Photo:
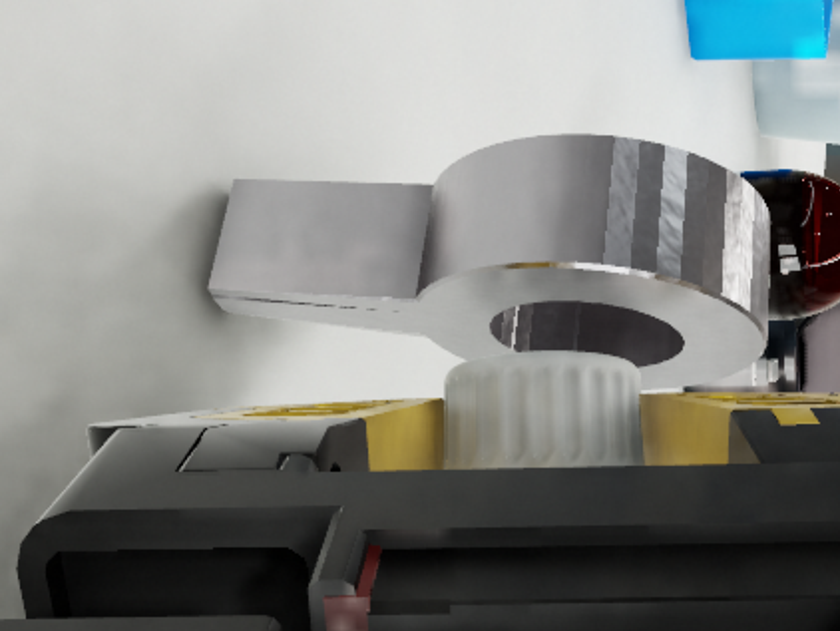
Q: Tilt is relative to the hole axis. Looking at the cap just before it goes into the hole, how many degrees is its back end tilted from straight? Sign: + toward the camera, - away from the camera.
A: -7°
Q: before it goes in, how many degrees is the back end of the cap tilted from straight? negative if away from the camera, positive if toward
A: -7°
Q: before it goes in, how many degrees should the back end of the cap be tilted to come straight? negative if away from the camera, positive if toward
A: +7°
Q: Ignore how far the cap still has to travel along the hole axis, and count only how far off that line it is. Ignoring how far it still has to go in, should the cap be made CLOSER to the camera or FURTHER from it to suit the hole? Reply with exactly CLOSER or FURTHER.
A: FURTHER
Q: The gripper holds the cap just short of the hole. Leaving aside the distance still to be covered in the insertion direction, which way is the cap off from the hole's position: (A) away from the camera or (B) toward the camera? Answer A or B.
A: B
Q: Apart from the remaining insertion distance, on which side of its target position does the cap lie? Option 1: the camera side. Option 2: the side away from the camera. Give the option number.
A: 1
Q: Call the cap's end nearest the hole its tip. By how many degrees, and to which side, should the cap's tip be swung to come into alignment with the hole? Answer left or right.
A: 8 degrees, right
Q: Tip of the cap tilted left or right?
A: Left
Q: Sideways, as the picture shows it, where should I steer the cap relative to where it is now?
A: Further right
